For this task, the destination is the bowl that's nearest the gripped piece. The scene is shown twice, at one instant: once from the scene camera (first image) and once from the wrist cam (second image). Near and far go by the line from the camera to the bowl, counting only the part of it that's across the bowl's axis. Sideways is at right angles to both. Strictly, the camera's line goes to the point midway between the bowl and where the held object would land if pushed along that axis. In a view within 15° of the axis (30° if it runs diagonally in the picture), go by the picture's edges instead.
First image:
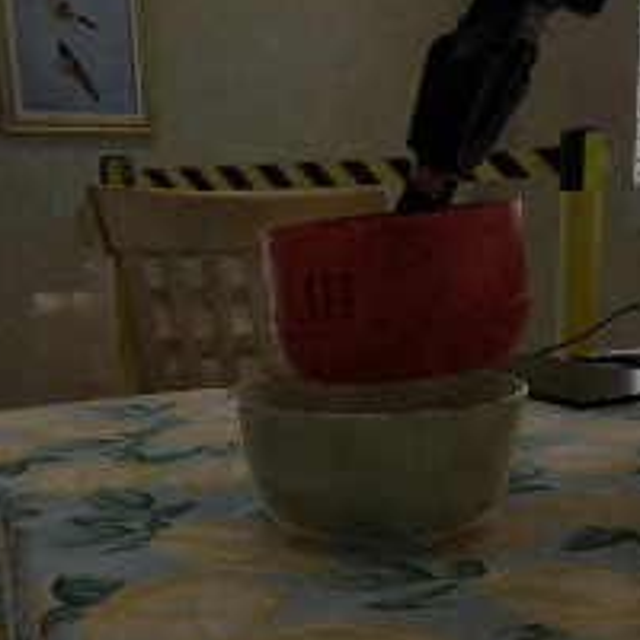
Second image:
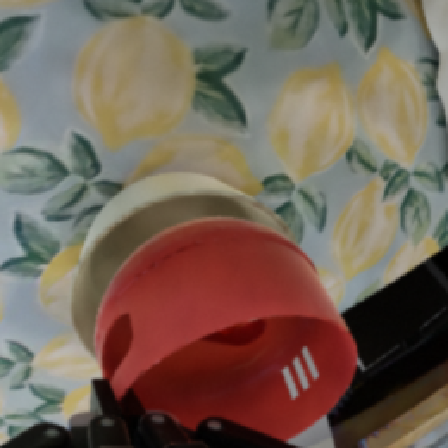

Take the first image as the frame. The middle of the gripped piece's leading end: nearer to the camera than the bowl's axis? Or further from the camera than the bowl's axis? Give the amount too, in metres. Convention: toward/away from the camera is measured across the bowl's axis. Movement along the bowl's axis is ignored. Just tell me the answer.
0.0022 m nearer
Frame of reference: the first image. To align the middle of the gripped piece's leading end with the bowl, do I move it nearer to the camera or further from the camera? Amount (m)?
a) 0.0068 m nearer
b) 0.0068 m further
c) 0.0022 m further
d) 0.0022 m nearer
c
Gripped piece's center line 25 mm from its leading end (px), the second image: [214, 335]
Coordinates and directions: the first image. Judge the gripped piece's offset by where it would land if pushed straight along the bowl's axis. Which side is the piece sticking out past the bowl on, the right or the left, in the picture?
right
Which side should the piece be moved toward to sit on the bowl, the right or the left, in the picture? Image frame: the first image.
left
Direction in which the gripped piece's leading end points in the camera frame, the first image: [0.11, 0.96, 0.27]
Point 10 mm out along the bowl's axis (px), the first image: [376, 366]
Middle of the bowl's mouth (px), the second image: [192, 306]
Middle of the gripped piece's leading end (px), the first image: [403, 362]
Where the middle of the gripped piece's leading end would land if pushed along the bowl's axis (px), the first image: [404, 387]
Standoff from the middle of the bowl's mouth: 0.0122 m
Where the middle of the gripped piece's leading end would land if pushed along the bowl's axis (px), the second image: [195, 287]
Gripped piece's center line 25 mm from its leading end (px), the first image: [398, 310]
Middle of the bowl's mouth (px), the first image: [376, 386]
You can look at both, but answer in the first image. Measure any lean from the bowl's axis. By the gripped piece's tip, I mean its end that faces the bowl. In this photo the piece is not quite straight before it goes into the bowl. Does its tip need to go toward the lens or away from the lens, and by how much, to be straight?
Toward the lens, 1.7°
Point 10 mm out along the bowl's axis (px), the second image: [196, 317]
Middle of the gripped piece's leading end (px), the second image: [201, 301]
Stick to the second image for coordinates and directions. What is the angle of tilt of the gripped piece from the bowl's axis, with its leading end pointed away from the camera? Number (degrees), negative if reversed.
-4.9
